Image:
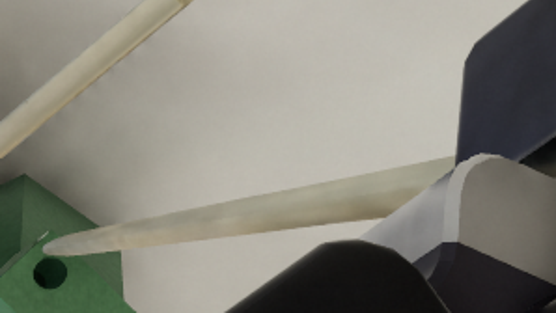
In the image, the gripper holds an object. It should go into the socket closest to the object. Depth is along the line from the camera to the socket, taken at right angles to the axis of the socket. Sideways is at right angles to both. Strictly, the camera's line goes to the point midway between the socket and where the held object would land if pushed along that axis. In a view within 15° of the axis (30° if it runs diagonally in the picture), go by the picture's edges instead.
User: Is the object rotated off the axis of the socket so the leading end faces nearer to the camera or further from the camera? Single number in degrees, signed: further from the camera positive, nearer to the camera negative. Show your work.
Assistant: Leading end at [47, 248]
50 mm back along its center line: [117, 237]
If it were straight, that would be at [117, 205]
The difference has a component of 16.5 px nearer to the camera
At about 5.53 px/mm, that's 16.5 / 5.53 = 3.0 mm
Its rear end leans asin(3.0 / 50) = 3° that way, so its leading end points further from the camera
So: +3
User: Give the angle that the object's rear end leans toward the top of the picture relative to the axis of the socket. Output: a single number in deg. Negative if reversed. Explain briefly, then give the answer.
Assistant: Leading end at [47, 248]
50 mm back along its center line: [117, 237]
If it were straight, that would be at [117, 205]
The difference has a component of 27.7 px toward the bottom of the picture
At about 5.36 px/mm, that's 27.7 / 5.36 = 5.2 mm
Its rear end leans asin(5.2 / 50) = 6° that way, so its leading end points toward the top of the picture
So: -6
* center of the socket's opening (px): [50, 273]
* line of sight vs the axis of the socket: 16°
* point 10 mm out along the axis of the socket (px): [62, 266]
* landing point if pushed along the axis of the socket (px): [47, 249]
